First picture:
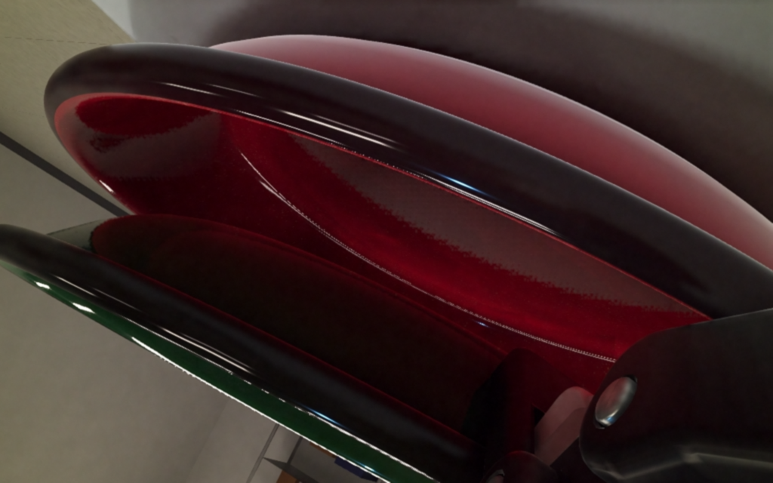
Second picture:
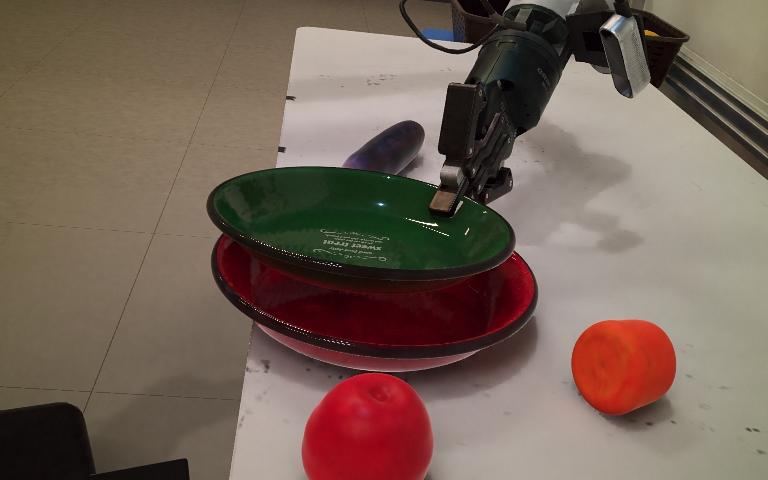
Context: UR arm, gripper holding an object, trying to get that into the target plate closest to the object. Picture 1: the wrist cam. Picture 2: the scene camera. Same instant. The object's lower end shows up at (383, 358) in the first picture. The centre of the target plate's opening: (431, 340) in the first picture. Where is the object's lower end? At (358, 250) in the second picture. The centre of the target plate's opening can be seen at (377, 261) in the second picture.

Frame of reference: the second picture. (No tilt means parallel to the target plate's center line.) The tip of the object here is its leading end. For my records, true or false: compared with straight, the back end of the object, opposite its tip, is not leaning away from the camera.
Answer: False
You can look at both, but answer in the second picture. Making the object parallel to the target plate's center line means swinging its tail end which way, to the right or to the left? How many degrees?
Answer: 1° left
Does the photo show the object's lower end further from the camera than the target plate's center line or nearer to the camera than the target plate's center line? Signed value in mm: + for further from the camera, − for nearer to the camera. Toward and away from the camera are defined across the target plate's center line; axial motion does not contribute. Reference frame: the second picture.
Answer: -6.1
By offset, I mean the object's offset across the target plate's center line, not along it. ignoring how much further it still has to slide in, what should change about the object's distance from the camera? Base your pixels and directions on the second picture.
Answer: make it farther
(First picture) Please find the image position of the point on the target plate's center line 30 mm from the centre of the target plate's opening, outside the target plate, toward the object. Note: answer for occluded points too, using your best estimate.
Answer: (389, 431)
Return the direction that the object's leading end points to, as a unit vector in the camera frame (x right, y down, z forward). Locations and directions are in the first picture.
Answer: [0.45, -0.83, 0.34]
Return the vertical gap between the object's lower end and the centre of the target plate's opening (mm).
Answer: 10.3
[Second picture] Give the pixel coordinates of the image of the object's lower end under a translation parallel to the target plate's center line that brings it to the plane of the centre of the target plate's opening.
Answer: (357, 262)
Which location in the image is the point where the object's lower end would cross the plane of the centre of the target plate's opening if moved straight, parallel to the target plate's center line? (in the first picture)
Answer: (397, 330)
